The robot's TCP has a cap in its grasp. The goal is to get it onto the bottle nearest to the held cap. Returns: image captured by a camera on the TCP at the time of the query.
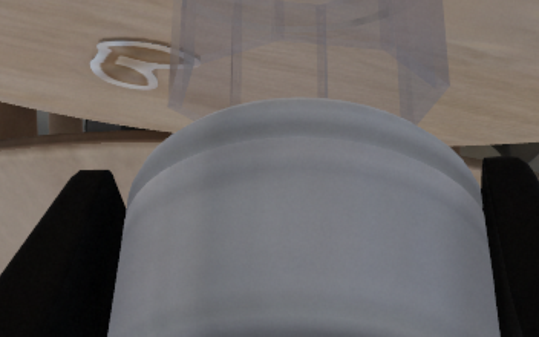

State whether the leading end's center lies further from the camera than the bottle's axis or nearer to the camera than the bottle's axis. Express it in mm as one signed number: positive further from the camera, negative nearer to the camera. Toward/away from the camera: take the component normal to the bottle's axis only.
+1.8
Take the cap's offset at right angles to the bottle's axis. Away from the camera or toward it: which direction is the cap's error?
Away from the camera.
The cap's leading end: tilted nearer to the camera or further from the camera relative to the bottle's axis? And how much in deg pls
further, 15.6°
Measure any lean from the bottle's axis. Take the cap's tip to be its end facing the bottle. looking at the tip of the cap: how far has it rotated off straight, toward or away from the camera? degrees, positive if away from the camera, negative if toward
+15.6°
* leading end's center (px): [303, 194]
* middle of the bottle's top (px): [303, 97]
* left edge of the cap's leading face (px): [138, 191]
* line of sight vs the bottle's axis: 66.2°
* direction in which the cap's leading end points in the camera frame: [0.09, -0.73, 0.68]
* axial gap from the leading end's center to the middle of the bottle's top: 9.1 mm
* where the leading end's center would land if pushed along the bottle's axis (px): [301, 104]
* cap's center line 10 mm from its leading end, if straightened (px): [304, 302]
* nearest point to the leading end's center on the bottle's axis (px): [304, 188]
